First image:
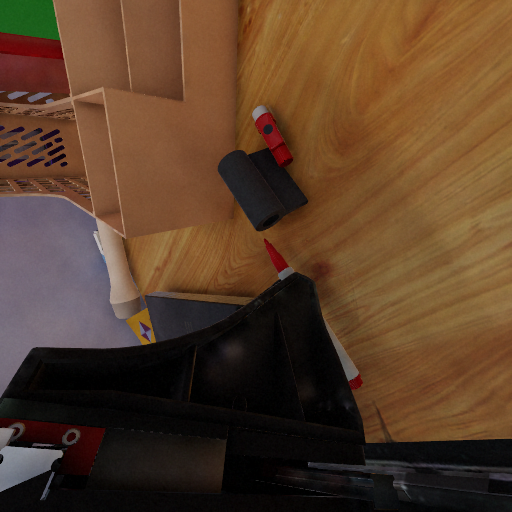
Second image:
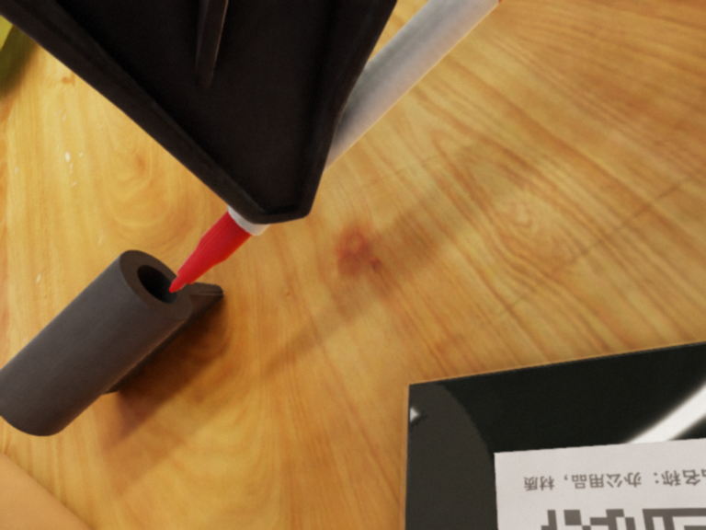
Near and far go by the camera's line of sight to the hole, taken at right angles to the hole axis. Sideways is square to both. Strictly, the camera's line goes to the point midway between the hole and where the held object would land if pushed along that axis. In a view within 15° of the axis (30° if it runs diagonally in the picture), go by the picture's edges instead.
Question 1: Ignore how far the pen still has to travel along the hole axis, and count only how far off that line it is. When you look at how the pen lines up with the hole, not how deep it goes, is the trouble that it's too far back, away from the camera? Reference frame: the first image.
Yes

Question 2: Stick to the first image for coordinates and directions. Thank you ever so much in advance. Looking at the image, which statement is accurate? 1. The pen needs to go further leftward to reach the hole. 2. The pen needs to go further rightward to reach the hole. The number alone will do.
2

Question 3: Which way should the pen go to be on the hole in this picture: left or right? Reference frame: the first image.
right

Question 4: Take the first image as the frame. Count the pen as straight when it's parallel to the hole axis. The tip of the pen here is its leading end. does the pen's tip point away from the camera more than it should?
yes
